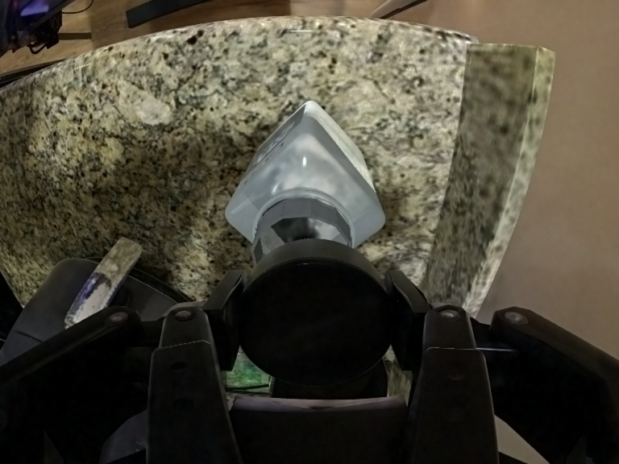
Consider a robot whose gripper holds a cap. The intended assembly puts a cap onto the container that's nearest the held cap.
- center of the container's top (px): (302, 258)
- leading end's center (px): (315, 304)
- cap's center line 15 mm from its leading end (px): (315, 328)
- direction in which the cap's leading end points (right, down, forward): [0.01, -0.35, 0.94]
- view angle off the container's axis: 38°
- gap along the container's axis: 33.3 mm
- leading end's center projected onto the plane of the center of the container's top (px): (315, 252)

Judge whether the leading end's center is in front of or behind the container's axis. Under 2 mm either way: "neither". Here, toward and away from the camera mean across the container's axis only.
in front

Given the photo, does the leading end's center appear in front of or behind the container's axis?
in front

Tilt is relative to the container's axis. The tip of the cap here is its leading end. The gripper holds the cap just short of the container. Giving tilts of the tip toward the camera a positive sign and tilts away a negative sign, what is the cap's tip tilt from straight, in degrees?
-12°

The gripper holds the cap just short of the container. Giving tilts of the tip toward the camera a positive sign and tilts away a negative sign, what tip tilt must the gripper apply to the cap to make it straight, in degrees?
+12°
